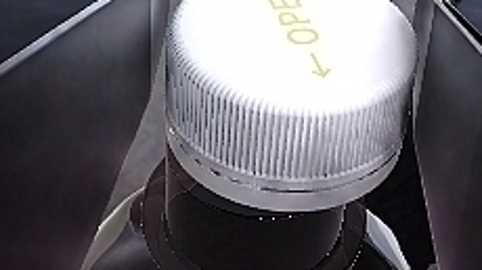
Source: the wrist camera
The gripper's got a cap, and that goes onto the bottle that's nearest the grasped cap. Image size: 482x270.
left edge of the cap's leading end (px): (167, 113)
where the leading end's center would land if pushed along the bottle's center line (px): (282, 144)
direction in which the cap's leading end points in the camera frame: [-0.08, 0.86, 0.50]
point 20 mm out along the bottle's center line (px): (272, 23)

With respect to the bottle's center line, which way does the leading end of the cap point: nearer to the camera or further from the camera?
nearer

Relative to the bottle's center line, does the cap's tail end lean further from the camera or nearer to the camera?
further
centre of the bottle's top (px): (261, 140)
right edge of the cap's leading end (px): (401, 136)

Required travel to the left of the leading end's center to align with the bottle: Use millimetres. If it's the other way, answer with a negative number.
3
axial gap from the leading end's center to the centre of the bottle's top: 4 mm
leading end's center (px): (284, 125)
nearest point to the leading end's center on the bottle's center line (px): (263, 121)
